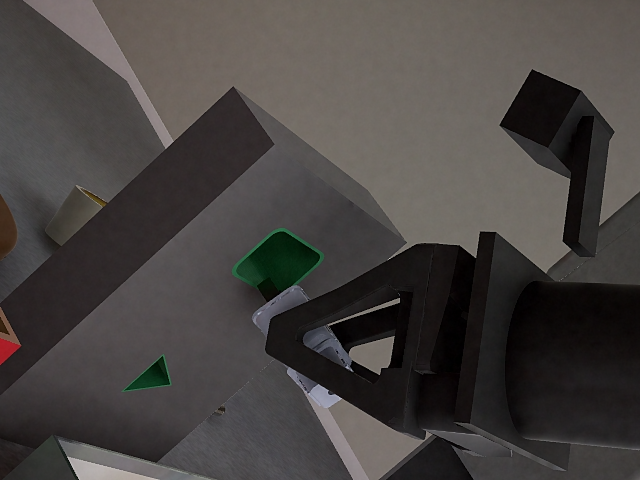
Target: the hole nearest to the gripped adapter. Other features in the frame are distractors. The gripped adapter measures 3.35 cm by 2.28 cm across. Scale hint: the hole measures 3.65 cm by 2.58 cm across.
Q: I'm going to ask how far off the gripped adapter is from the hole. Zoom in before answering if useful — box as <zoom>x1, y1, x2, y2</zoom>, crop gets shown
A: <zoom>170, 170, 360, 360</zoom>
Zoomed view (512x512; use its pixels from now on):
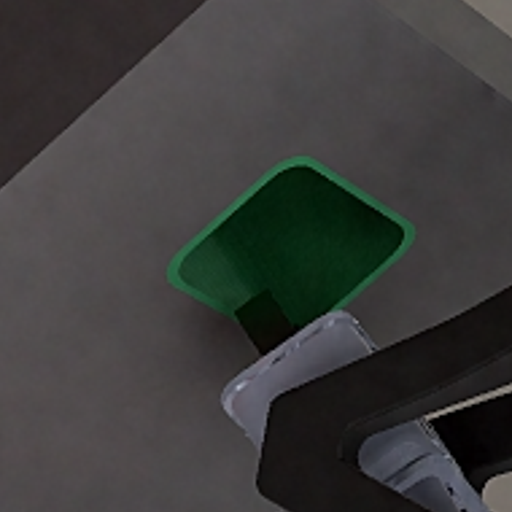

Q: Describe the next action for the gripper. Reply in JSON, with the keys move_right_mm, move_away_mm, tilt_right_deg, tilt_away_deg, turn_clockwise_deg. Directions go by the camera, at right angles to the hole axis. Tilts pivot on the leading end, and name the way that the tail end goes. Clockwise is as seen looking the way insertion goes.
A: {"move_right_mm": 8.8, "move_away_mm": -4.3, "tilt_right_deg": 0, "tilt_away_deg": -1, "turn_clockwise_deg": -11}

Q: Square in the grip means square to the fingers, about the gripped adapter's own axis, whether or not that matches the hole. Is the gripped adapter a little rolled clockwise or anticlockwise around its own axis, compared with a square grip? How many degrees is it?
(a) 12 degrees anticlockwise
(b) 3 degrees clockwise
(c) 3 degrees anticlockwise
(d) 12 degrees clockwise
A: d

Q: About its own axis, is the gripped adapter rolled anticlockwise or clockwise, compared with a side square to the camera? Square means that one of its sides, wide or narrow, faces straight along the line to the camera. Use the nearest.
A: anticlockwise

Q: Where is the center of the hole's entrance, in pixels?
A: [293, 253]

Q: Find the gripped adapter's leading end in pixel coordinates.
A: [266, 318]

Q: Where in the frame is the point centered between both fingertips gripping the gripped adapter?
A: [325, 463]

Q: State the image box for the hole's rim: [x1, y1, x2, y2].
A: [166, 156, 415, 344]

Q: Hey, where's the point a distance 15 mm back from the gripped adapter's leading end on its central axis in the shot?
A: [313, 390]

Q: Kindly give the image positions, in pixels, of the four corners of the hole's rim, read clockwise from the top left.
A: [166, 272], [295, 156], [415, 234], [292, 344]

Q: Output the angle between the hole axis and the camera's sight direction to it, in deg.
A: 56

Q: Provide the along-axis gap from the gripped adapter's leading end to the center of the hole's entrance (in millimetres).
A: 4.2

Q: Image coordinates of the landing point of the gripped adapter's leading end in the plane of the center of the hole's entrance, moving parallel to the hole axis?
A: [253, 298]

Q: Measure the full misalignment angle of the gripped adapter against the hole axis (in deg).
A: 1
